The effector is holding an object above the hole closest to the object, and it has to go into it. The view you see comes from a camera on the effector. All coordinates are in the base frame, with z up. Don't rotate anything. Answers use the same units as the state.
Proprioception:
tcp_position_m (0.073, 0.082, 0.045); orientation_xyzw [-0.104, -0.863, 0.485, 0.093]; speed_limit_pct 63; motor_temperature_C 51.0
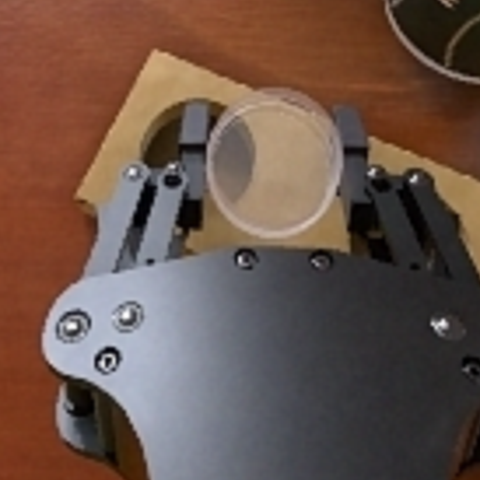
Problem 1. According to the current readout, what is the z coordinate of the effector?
0.045

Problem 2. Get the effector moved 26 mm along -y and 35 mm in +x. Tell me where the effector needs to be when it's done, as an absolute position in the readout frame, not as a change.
(0.108, 0.056, 0.045)

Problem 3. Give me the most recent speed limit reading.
63%
